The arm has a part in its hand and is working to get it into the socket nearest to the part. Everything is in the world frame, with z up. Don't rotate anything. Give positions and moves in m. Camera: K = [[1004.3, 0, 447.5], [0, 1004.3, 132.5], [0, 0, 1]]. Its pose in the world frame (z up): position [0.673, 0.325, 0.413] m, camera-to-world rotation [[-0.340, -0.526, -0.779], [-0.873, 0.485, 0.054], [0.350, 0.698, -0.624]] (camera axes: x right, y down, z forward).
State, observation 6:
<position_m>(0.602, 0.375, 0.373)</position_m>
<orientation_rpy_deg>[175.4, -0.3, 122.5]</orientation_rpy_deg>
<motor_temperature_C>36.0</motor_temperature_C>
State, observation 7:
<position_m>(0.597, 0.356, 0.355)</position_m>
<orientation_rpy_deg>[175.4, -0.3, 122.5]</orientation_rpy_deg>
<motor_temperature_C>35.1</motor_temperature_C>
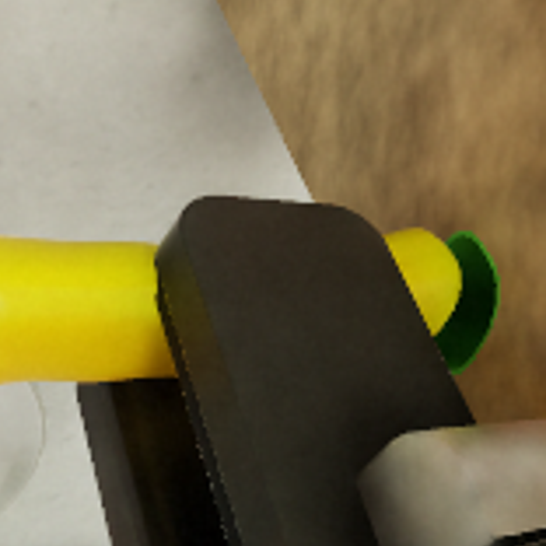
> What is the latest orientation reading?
[175.4, -0.3, 122.5]

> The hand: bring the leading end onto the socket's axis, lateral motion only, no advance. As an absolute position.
(0.598, 0.355, 0.359)

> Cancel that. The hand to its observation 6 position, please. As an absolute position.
(0.602, 0.375, 0.373)
